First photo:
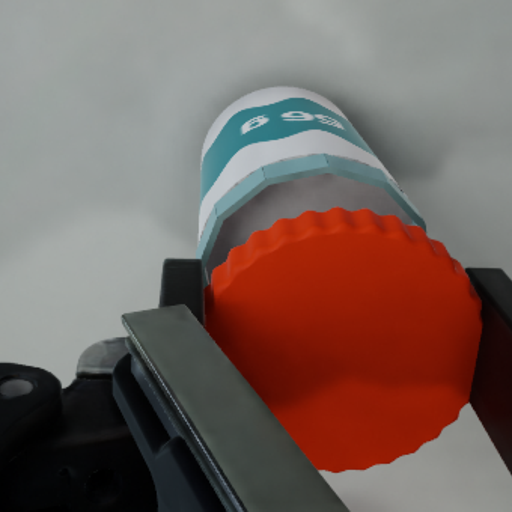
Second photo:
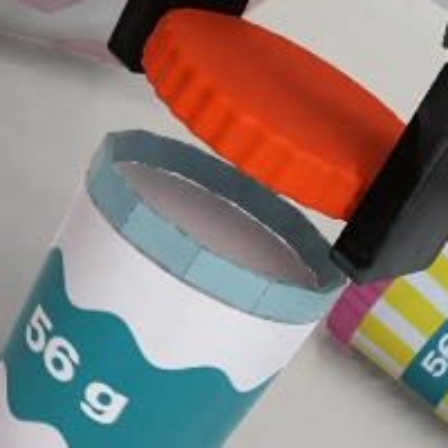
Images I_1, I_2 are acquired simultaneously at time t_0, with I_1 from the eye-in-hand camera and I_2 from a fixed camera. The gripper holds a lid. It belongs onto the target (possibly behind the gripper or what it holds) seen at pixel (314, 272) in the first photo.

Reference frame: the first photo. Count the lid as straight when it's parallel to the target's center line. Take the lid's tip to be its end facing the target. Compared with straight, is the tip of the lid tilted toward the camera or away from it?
The tip is tilted 4° away from the camera.
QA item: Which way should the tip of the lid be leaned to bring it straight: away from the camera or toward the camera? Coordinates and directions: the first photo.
The tip should be leaned 4° toward the camera.
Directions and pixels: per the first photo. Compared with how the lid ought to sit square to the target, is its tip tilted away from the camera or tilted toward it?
Away from the camera
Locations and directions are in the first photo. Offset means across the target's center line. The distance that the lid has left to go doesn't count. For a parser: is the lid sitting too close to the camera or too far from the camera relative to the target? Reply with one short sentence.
It is too far from the camera.
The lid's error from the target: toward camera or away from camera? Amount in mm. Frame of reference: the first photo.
Away from camera, 4.3 mm.
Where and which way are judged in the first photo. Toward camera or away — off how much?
4.3 mm away from the camera.
